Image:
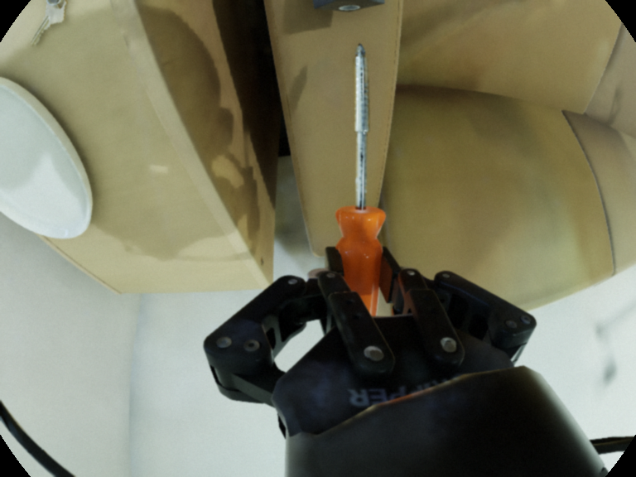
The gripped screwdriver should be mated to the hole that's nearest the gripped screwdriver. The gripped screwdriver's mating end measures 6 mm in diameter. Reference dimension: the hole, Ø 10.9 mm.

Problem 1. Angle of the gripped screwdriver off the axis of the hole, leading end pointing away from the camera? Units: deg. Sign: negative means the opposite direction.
20

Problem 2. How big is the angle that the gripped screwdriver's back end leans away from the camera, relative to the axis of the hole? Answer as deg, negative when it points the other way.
-20

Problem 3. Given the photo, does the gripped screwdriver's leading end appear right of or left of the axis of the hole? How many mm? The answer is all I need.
Right, 4 mm

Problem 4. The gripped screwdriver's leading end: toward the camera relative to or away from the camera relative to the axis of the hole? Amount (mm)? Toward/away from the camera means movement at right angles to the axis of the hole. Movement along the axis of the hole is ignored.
Can't tell exactly from this view: somewhere between 14 mm toward and 2 mm toward. I'd look again from closer, or from another side.

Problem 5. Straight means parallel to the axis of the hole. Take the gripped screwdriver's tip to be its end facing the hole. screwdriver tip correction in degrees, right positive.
-3

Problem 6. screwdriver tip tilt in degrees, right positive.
3
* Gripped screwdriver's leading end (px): (359, 43)
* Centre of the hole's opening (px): (349, 7)
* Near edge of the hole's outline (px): (349, 5)
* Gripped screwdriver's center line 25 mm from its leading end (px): (361, 79)
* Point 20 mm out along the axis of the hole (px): (352, 35)
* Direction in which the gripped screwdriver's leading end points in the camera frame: [-0.01, -0.96, -0.29]
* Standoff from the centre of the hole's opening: 26 mm
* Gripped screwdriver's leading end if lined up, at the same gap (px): (353, 45)
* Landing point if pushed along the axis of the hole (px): (355, 4)
